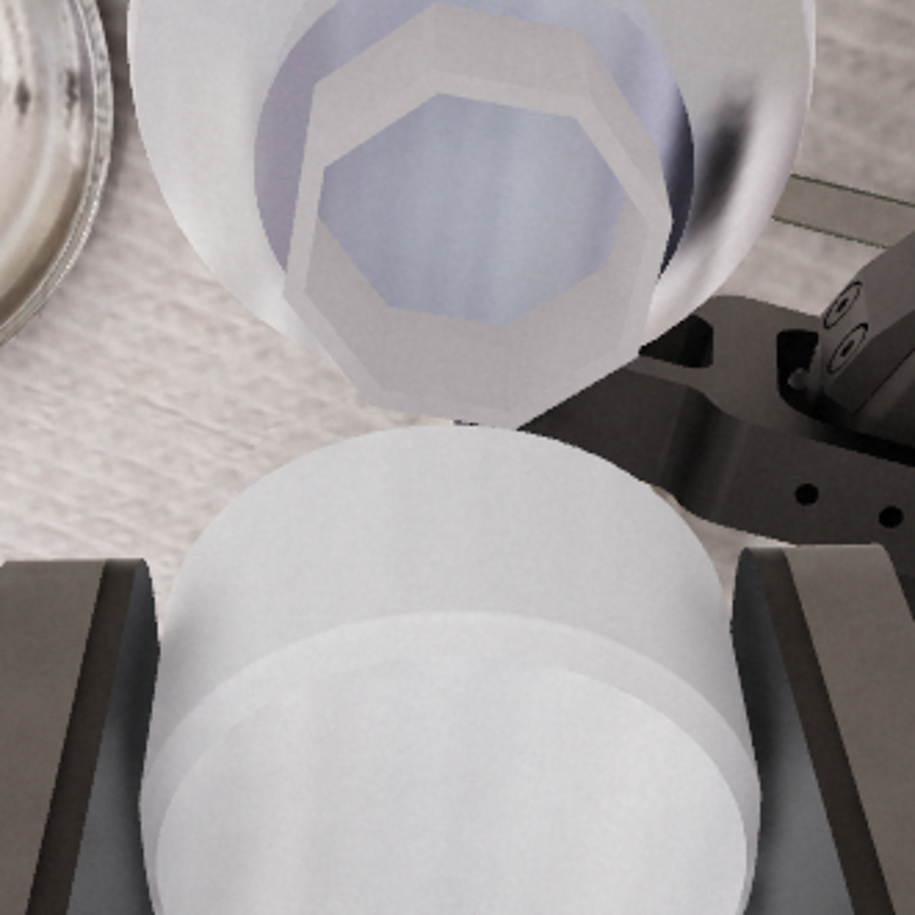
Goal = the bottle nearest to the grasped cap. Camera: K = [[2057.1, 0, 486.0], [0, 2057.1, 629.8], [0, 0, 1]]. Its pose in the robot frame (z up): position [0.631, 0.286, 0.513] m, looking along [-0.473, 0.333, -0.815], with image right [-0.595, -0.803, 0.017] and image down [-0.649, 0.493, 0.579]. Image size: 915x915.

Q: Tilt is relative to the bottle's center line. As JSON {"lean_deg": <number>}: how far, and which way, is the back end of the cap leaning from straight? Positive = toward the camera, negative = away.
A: {"lean_deg": -4}
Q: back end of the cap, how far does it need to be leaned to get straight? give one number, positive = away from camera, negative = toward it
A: -4°
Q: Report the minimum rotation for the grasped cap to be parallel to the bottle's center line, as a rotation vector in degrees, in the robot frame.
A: [2, 4, 0]
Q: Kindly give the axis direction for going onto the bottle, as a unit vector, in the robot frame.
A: [0.00, 0.00, -1.00]
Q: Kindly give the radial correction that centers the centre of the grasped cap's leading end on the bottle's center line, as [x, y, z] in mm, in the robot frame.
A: [5.8, -6.9, 0.0]
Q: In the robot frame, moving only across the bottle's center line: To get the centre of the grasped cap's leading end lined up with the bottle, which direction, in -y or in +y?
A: -y
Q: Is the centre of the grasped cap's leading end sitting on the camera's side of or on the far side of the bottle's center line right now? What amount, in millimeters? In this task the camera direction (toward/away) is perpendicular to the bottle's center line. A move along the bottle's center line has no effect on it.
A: far side, 8.8 mm
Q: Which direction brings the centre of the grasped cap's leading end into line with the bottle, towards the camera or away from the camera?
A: towards
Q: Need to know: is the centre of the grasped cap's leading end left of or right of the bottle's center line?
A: left
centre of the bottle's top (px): x=476, y=261
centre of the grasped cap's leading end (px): x=447, y=659
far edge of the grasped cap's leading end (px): x=451, y=857
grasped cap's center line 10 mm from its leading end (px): x=450, y=784
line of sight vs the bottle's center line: 25°
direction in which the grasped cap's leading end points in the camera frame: [-0.03, -0.64, 0.77]
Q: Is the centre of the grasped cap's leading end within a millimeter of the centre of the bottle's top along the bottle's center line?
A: no
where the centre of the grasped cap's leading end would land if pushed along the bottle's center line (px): x=446, y=379
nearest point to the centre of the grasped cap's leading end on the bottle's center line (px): x=484, y=525
